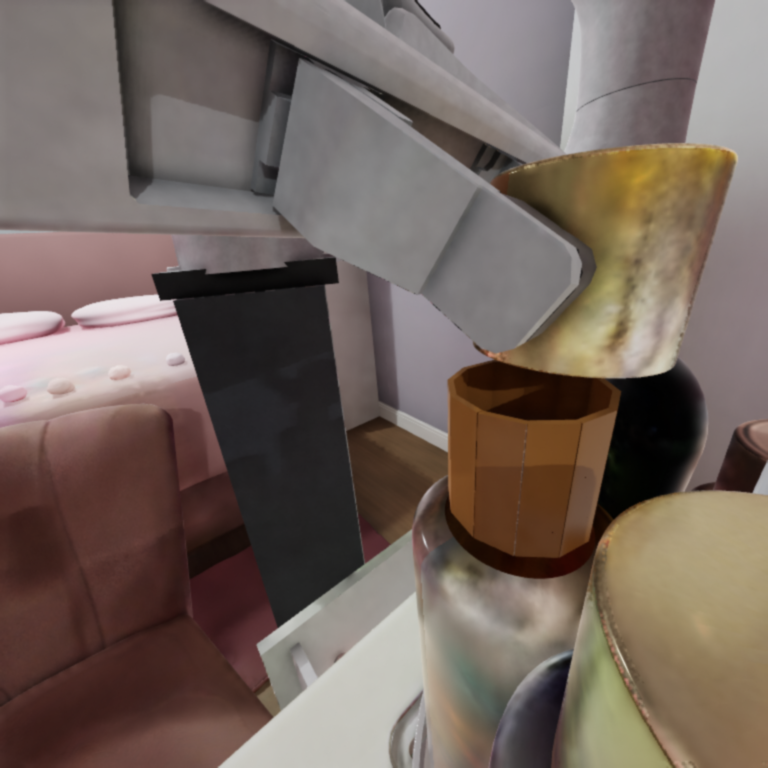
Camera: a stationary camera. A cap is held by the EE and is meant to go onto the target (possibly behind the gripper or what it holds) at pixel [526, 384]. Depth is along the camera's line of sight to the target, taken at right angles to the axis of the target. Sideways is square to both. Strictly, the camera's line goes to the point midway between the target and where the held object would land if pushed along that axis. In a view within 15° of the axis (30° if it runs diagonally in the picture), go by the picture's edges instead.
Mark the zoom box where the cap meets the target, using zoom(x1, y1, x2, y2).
zoom(378, 80, 768, 470)
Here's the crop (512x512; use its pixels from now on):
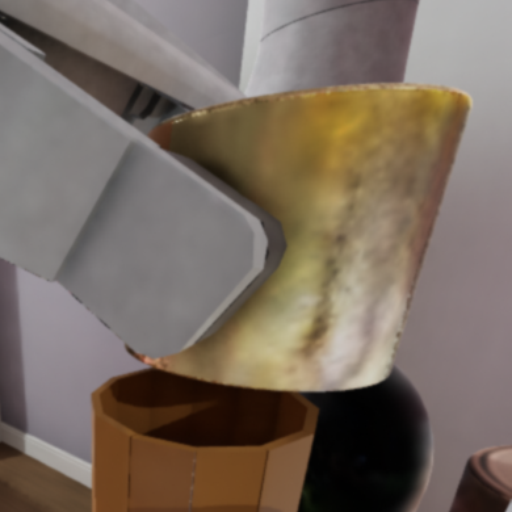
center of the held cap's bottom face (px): (242,352)
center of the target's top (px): (195,399)
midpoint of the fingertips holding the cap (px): (289,289)
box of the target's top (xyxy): [91, 366, 319, 450]
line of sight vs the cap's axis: 76°
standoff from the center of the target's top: 5.2 mm
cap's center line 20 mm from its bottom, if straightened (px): (258,230)
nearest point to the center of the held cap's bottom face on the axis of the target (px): (198,369)
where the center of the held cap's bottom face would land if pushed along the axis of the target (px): (238,380)
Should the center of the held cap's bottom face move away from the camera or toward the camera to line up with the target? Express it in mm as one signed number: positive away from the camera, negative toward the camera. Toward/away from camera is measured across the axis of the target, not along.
-10.9
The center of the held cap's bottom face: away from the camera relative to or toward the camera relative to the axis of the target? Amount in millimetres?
10.9 mm away
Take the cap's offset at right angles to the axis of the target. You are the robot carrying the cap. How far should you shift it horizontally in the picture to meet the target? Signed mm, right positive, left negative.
-6.3 mm
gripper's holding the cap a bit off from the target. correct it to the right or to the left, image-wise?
to the left
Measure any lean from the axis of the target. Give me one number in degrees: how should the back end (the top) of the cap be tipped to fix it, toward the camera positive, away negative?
+3°
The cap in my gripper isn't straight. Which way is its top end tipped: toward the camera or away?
Away from the camera.
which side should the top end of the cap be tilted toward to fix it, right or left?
left
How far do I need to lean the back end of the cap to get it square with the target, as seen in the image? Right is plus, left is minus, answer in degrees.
-3°
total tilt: 4°
